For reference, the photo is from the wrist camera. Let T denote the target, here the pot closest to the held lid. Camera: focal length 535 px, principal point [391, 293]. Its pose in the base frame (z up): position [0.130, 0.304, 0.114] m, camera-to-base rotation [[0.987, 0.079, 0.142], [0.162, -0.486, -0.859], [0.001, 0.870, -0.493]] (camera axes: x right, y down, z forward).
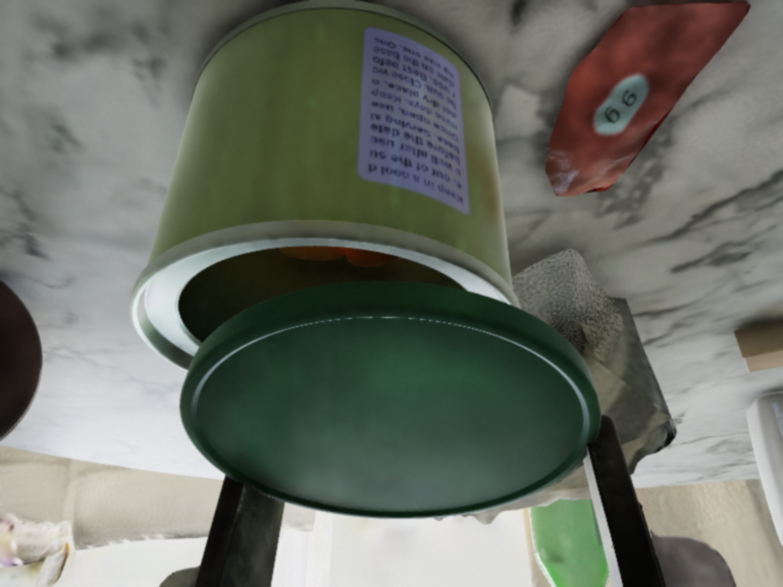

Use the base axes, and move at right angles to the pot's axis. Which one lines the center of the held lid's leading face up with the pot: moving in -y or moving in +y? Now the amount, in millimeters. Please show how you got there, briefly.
Move right ≈ -14.0 mm, along [0.99, 0.10, 0.00]
Move away from the camera ≈ -6.2 mm, along [0.10, -0.99, 0.00]
y: -14.0 × 0.1 + -6.2 × -0.99 = 4.7 mm
Answer: +y, 4.7 mm

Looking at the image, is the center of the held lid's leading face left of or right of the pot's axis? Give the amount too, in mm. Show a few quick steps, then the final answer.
Leading end at [390, 417], pot at [330, 344]
Gap along the axis ≈ 15.0 mm
Pushed straight on, it lands at [390, 356]
Its miss has a component of 59.8 px right
Scale that way ≈ 4.27 px/mm
Offset = 59.8 / 4.27 = 14.0 mm
Answer: right, 14.0 mm

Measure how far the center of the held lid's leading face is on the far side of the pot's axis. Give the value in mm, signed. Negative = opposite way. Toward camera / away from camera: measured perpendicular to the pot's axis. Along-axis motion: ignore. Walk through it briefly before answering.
Leading end at [390, 417], pot at [330, 344]
Gap along the axis ≈ 15.0 mm
Pushed straight on, it lands at [390, 356]
Its miss has a component of 10.5 px away from the camera
Scale that way ≈ 1.7 px/mm
Offset = 10.5 / 1.7 = 6.2 mm
Answer: 6.2

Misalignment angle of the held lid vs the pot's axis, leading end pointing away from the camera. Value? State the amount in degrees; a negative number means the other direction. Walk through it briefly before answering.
If it were straight, the held lid would be seen about 74° from end-on
It's seen about 59° from end-on
Its rear end leans 74 - 59 = 15° towards the camera, so its leading end points away from the camera
Answer: 15

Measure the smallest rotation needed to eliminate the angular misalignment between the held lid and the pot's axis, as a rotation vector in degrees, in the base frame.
[14, 4, 0]

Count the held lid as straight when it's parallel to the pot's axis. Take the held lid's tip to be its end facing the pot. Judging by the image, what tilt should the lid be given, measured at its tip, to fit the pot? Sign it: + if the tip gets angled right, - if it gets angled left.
-2°

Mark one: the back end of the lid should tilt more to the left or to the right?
right

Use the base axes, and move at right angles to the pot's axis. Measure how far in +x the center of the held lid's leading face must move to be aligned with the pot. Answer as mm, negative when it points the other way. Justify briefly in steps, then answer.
Move right ≈ -14.0 mm, along [0.99, 0.10, 0.00]
Move away from the camera ≈ -6.2 mm, along [0.10, -0.99, 0.00]
x: -14.0 × 0.99 + -6.2 × 0.1 = -14.5 mm
Answer: -14.5

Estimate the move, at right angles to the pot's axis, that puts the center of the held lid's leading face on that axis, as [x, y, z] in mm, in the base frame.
[-14.6, 4.7, 0.0]

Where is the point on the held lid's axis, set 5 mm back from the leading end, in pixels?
[389, 437]

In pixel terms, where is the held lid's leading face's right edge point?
[585, 427]

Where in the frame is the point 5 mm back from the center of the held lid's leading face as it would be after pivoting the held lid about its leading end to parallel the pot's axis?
[390, 440]
